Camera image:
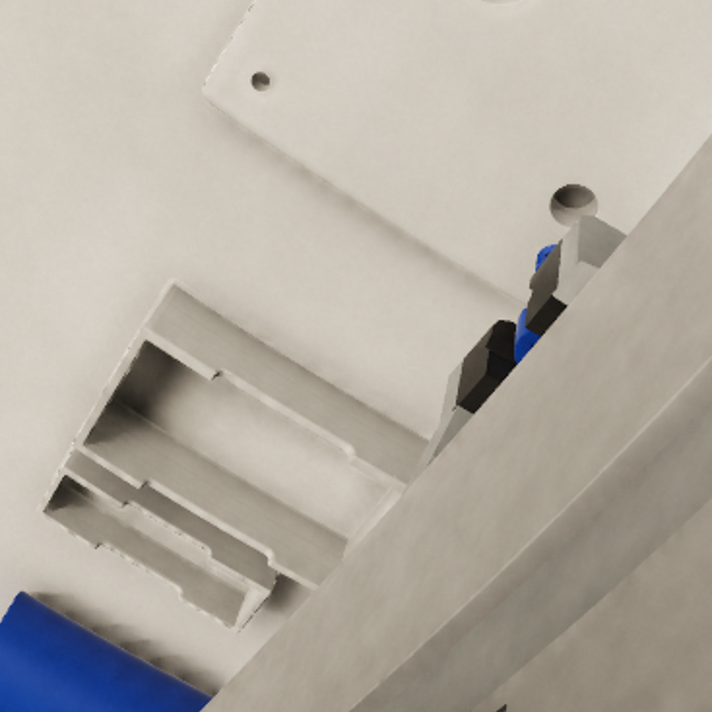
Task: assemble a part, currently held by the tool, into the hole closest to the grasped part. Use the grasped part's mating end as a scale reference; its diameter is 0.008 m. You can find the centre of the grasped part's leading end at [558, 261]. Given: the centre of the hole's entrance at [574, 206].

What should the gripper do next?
Tilt the part's rear end 7° closer to the camera, pivoting on its leading end. Shift the part 3 mm right and 7 mm closer to the camera. Then slide it straight in.
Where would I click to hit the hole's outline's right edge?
[598, 207]
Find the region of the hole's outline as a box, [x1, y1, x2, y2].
[550, 185, 597, 228]
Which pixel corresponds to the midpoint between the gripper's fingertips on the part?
[556, 309]
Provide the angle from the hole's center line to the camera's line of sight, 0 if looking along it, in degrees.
24
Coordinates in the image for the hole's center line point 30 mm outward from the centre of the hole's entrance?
[572, 279]
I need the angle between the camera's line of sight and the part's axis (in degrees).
33
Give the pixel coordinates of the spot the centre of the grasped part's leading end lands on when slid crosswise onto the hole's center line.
[573, 227]
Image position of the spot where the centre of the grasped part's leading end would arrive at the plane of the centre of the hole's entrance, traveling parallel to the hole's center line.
[559, 240]
